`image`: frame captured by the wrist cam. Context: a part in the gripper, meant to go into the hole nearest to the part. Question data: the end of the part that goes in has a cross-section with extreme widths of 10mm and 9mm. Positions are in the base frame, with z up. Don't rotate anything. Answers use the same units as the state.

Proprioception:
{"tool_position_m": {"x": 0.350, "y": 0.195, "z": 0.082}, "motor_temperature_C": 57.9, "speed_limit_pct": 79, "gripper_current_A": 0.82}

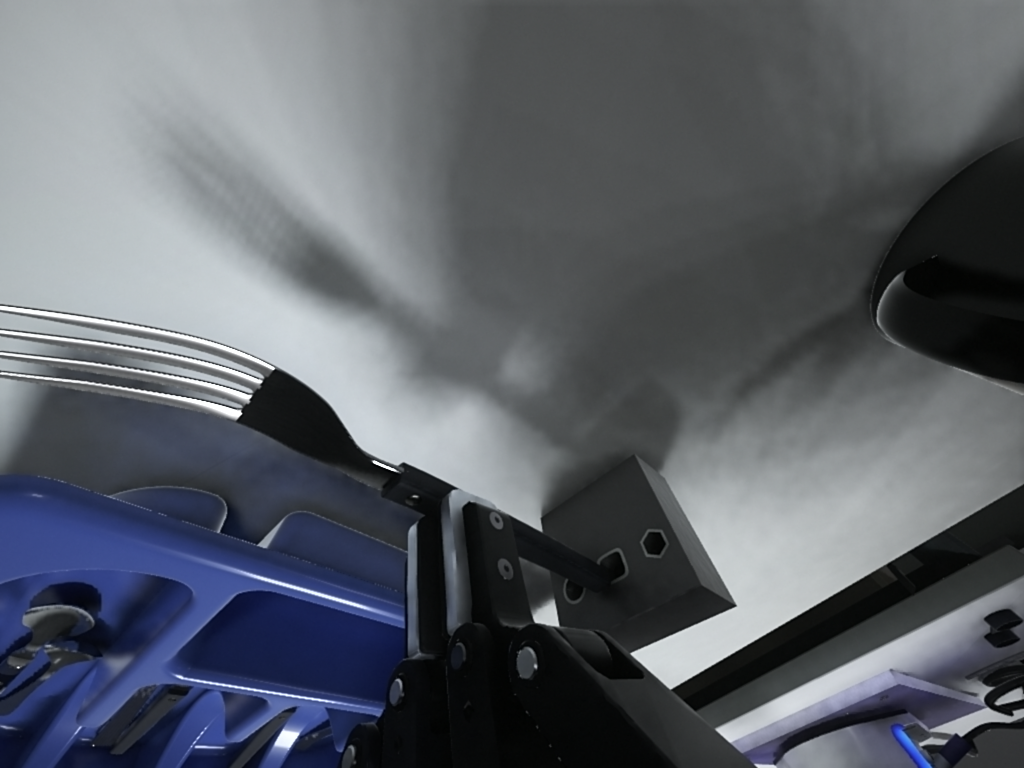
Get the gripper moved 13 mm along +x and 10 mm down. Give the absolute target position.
{"x": 0.363, "y": 0.195, "z": 0.072}
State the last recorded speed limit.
79%
